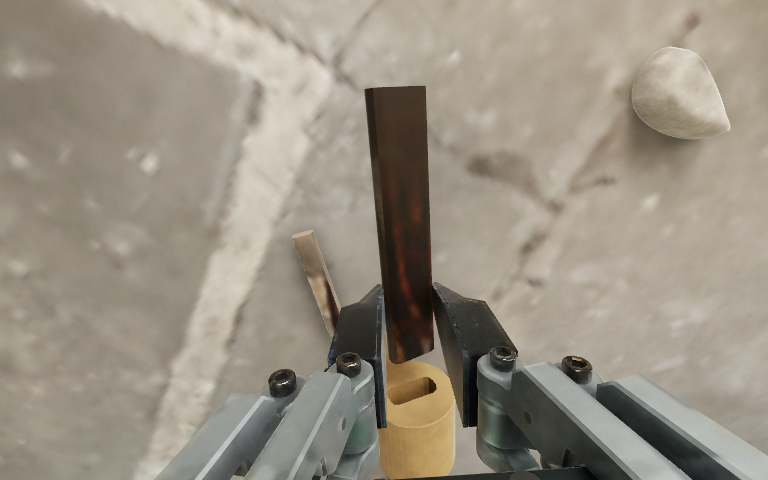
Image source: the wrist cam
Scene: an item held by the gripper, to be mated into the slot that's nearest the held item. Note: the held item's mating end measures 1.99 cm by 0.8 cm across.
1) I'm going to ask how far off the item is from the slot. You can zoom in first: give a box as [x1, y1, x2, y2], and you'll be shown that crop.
[260, 160, 550, 450]
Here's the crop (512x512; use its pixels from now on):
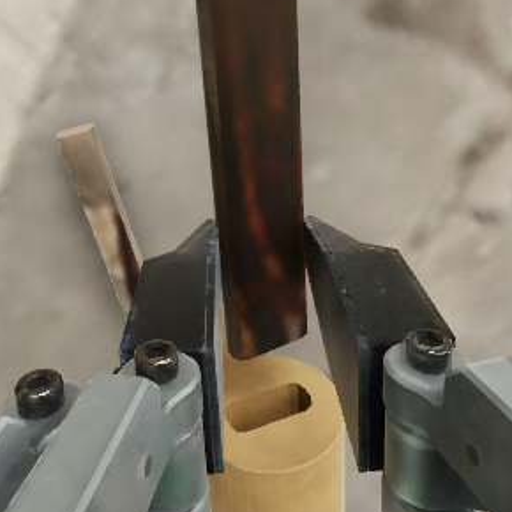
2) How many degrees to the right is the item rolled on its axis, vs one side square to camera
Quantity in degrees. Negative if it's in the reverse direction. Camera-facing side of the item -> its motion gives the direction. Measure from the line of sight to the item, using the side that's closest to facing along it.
28.7
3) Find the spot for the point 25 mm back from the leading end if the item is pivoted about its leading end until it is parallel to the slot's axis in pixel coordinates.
(262, 246)
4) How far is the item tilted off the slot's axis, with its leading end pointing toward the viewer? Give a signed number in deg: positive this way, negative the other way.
0.2
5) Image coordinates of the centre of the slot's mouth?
(268, 406)
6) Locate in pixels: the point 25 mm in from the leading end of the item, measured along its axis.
(261, 246)
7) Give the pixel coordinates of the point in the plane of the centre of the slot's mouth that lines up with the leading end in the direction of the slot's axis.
(271, 407)
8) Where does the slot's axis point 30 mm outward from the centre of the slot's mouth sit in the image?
(262, 305)
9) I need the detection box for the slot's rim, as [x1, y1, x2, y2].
[224, 383, 312, 431]
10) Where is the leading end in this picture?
(267, 339)
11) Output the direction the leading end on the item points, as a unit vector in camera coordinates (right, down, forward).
[0.08, 0.93, 0.35]
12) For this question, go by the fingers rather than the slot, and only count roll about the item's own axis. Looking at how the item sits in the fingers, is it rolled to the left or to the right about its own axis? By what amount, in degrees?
26.3° right
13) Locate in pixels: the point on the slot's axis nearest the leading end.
(264, 338)
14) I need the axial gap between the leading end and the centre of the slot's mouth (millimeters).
21
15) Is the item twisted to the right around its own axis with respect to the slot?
Yes
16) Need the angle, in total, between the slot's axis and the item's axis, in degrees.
0.3
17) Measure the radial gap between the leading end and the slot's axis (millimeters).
1
